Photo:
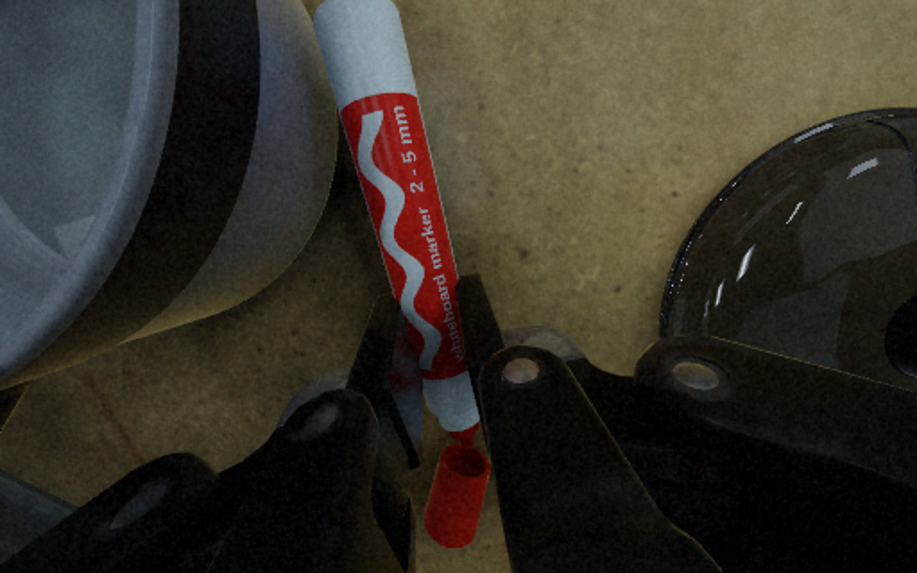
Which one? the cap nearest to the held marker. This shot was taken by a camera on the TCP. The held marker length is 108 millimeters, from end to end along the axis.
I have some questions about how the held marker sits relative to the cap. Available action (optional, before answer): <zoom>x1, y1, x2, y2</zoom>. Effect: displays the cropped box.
<zoom>370, 293, 650, 573</zoom>
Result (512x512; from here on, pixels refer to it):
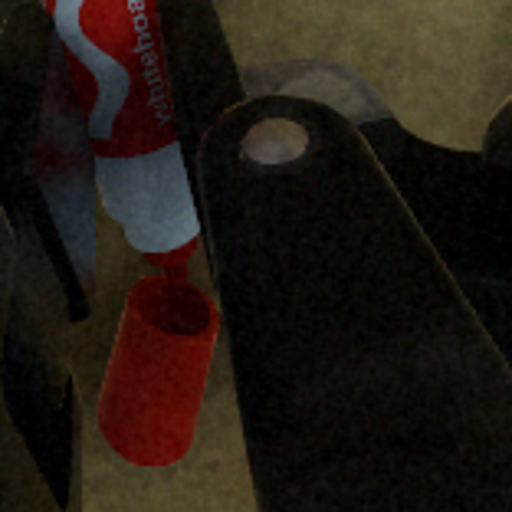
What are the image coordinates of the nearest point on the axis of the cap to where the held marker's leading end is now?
(187, 252)
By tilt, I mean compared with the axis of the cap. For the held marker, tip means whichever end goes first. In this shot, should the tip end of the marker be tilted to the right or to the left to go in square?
It should be tilted to the left.
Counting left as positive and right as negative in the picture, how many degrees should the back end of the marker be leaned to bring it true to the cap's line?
-24°
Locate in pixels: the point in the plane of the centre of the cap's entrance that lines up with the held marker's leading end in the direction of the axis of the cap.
(164, 333)
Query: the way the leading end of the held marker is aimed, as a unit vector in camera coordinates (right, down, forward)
[0.22, 0.95, 0.23]
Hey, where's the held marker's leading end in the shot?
(178, 277)
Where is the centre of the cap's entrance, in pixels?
(173, 305)
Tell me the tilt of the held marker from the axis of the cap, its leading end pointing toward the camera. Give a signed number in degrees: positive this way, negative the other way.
-11
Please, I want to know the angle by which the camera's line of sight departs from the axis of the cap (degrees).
54°
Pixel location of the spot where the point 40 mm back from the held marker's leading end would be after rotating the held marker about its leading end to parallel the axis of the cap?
(238, 37)
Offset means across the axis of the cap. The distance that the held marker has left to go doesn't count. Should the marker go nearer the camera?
No
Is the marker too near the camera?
Yes
